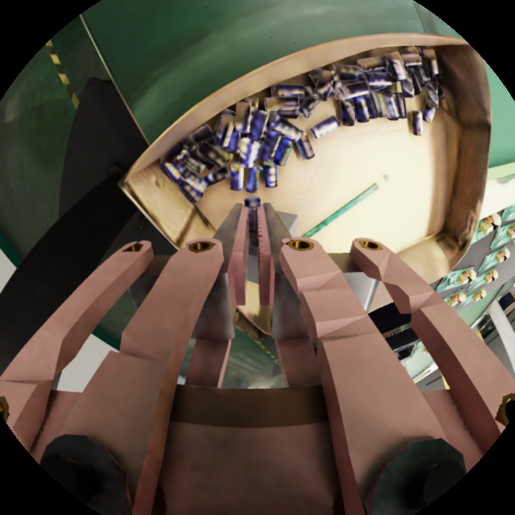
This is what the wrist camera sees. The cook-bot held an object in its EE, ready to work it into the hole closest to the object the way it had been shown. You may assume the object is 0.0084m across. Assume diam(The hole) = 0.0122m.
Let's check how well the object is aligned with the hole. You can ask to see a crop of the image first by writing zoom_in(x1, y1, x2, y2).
zoom_in(200, 170, 300, 270)
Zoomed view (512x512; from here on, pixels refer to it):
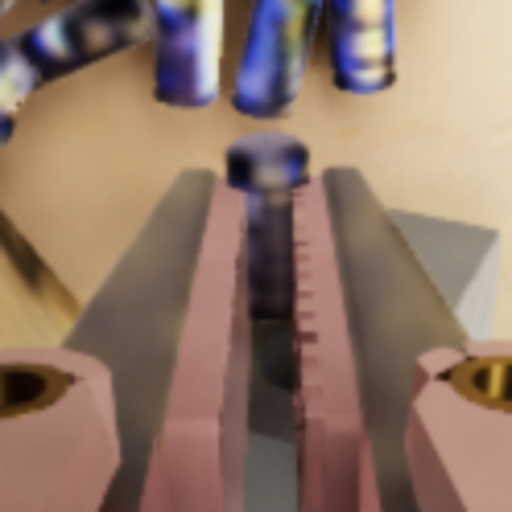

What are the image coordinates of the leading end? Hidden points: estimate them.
(272,307)

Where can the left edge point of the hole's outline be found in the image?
(257,361)

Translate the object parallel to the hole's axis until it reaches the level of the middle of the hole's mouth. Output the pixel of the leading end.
(276,360)

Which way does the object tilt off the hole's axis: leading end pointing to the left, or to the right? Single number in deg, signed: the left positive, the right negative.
1

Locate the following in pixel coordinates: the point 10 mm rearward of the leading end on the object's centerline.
(269,219)

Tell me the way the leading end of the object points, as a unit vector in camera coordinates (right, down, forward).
[0.02, 0.83, 0.56]

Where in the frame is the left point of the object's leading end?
(232,308)

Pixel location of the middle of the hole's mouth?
(312,358)

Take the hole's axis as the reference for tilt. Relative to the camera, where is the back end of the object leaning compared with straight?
Away from the camera
